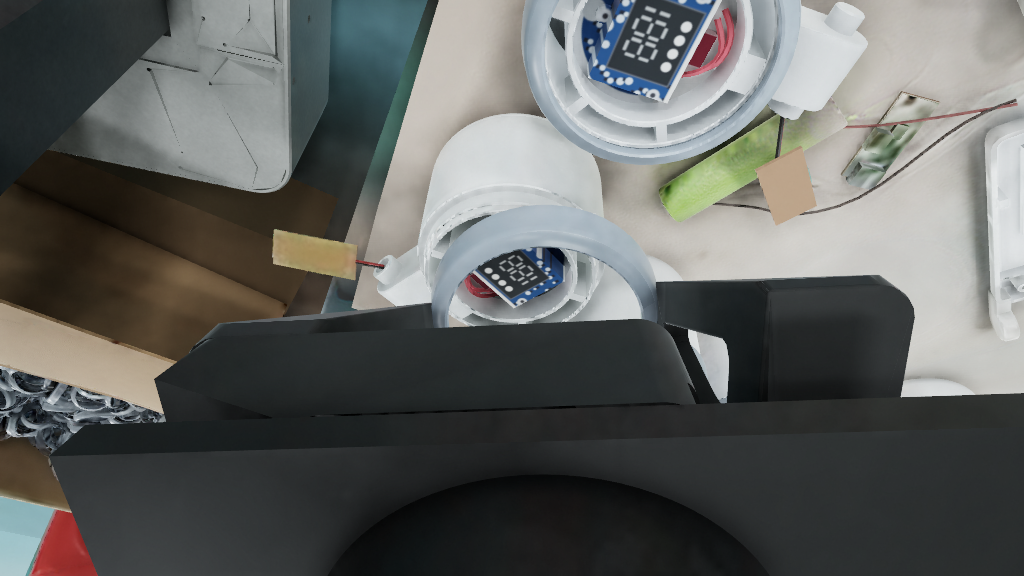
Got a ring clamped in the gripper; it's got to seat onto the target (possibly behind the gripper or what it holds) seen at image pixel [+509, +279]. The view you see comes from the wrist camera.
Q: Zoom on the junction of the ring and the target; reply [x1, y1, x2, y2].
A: [350, 80, 770, 500]
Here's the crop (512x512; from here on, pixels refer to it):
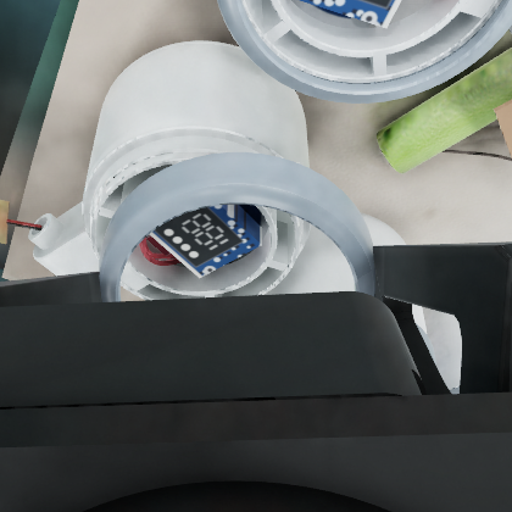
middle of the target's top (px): (194,242)
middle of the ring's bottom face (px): (236,271)
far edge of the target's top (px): (193,312)
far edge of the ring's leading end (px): (230,368)
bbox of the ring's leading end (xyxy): [101, 151, 374, 369]
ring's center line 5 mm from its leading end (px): (236,285)
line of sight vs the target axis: 44.0°
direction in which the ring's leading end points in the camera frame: [0.04, -0.59, 0.81]
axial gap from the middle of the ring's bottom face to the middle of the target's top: 18 mm
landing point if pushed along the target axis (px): (236,217)
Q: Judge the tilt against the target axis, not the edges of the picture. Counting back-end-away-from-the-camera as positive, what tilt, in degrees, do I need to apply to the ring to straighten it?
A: 8.5 degrees
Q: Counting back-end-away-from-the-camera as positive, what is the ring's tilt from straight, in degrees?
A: -8.5 degrees
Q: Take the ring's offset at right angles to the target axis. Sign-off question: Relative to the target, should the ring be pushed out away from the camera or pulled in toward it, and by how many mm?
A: Out away from the camera, 9 mm
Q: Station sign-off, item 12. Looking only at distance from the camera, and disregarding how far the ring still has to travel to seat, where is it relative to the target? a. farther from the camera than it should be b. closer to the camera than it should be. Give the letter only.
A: b
